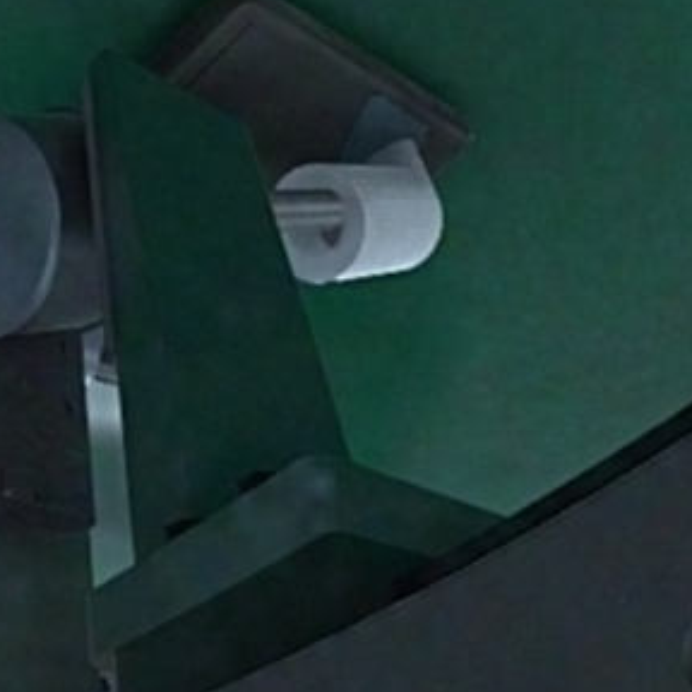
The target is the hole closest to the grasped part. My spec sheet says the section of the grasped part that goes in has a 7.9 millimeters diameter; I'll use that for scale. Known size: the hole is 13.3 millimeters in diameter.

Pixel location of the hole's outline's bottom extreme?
(315, 257)
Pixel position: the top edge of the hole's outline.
(312, 189)
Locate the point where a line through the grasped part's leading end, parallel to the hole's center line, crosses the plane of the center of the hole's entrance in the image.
(327, 208)
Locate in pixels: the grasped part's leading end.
(326, 208)
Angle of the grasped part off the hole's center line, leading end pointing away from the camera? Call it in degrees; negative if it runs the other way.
1
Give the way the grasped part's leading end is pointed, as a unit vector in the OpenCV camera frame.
[0.66, -0.04, 0.75]
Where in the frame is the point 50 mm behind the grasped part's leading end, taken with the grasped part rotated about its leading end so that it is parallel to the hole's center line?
(170, 215)
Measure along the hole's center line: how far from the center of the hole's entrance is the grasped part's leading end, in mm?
0 mm
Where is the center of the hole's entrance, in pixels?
(314, 223)
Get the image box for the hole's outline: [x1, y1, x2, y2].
[286, 190, 343, 256]
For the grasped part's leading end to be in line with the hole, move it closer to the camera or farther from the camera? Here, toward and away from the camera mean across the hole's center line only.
farther
